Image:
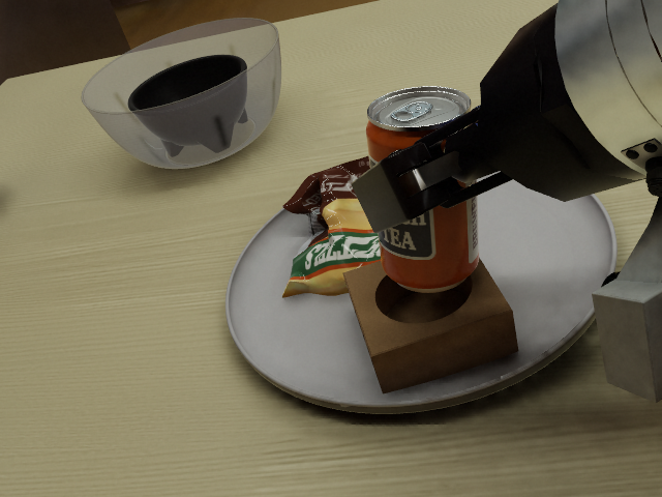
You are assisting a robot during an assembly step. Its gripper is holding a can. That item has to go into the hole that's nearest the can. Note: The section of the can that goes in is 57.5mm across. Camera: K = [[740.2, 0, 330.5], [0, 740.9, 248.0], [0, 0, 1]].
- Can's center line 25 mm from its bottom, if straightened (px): (423, 237)
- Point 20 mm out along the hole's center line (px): (416, 263)
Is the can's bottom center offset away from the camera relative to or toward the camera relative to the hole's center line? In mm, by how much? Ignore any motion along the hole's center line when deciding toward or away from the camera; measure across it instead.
Away, 8.1 mm
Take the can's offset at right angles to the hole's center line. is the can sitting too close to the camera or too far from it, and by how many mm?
too far from the camera, 8.1 mm
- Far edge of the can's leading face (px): (425, 249)
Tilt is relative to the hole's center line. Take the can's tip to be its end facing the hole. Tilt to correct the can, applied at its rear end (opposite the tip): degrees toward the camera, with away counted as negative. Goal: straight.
3°
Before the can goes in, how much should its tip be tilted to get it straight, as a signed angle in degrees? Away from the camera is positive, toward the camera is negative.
+3°
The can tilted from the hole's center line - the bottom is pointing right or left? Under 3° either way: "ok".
Left
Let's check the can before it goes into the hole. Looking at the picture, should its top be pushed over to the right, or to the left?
Left
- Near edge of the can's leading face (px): (436, 293)
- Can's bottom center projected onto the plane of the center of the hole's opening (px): (432, 278)
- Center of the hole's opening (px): (422, 289)
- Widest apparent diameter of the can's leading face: 79 px
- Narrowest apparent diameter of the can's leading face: 45 px
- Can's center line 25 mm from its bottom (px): (428, 235)
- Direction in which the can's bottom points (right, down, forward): [0.13, 0.83, 0.54]
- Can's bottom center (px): (430, 270)
